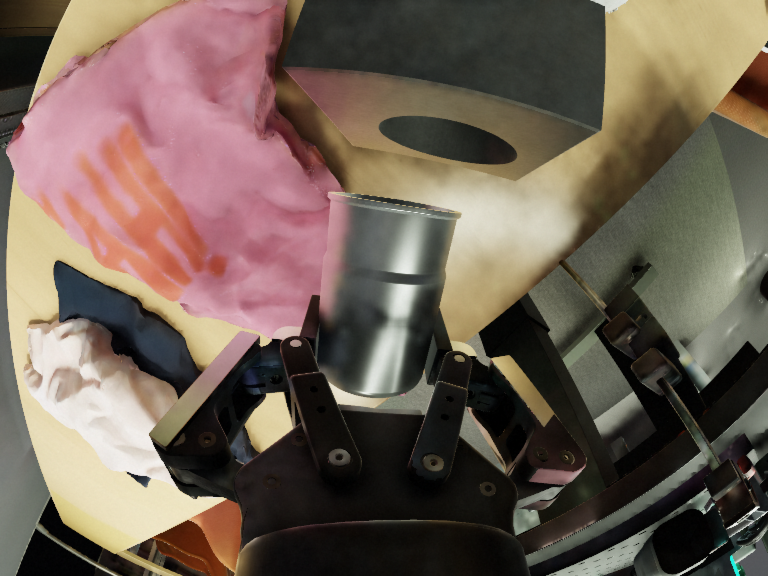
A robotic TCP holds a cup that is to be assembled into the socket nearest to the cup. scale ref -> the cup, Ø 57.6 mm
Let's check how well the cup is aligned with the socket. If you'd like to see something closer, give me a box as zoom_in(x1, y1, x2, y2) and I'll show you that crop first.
zoom_in(210, 30, 600, 420)
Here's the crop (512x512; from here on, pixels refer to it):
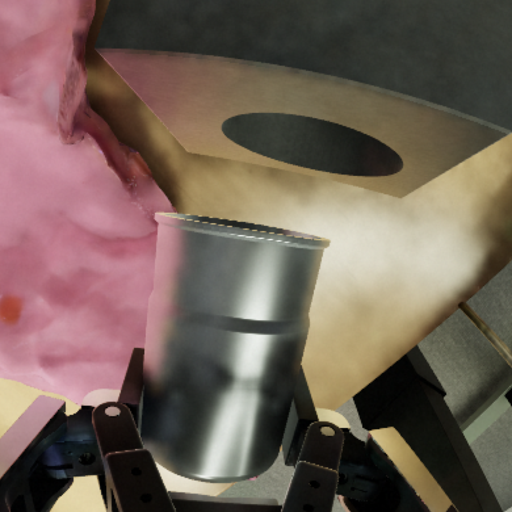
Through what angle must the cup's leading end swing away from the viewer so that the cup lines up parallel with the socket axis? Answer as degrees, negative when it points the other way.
7
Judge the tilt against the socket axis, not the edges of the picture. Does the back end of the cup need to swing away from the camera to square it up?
No
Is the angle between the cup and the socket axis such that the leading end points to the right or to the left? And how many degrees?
3° left
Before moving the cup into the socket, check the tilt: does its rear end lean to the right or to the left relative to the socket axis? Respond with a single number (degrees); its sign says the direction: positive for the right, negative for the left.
3
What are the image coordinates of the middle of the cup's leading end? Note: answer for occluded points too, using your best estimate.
(243, 224)
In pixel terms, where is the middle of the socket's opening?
(311, 148)
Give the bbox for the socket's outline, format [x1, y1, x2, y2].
[221, 112, 403, 176]
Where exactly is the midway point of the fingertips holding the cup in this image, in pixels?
(214, 373)
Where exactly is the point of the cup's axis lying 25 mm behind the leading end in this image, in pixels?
(231, 298)
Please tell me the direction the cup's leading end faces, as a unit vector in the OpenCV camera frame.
[0.15, -0.95, -0.29]
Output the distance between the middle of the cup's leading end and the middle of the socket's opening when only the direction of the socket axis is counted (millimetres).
30.7
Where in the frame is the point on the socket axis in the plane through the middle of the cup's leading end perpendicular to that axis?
(293, 235)
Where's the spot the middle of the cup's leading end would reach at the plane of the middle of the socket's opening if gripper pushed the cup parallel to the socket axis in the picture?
(262, 136)
